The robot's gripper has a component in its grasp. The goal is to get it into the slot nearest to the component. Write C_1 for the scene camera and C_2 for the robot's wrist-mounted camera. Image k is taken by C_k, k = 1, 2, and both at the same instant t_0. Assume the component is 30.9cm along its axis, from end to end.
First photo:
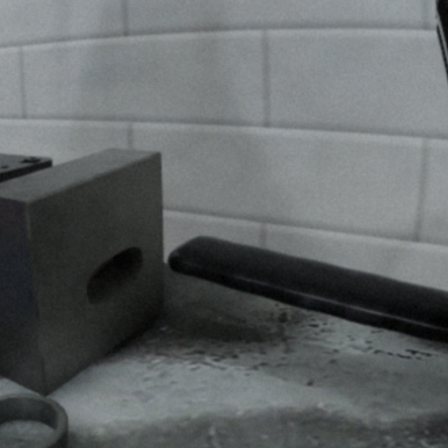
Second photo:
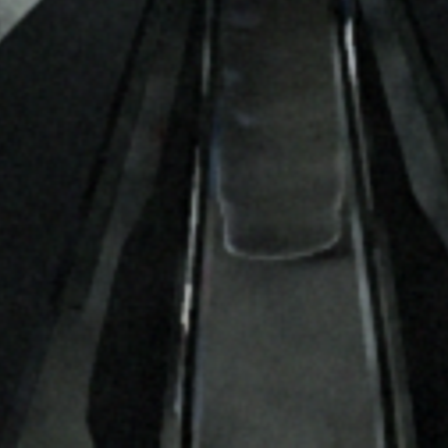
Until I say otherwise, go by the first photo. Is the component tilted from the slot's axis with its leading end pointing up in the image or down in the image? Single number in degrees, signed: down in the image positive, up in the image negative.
-3.2
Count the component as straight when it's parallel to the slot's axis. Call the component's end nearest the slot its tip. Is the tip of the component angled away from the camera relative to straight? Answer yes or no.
no
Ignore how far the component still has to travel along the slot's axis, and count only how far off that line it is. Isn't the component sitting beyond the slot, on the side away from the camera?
Yes
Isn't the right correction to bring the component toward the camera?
Yes
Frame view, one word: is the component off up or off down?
up
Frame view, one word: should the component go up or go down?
down
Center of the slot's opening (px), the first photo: (116, 274)
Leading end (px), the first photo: (180, 249)
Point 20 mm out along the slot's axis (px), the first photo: (181, 290)
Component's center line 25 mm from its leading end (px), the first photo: (268, 272)
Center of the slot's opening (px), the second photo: (323, 219)
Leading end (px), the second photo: (282, 240)
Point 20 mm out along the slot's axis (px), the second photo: (327, 176)
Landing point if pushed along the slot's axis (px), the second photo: (281, 271)
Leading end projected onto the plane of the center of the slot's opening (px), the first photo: (134, 240)
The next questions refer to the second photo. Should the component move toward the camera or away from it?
away
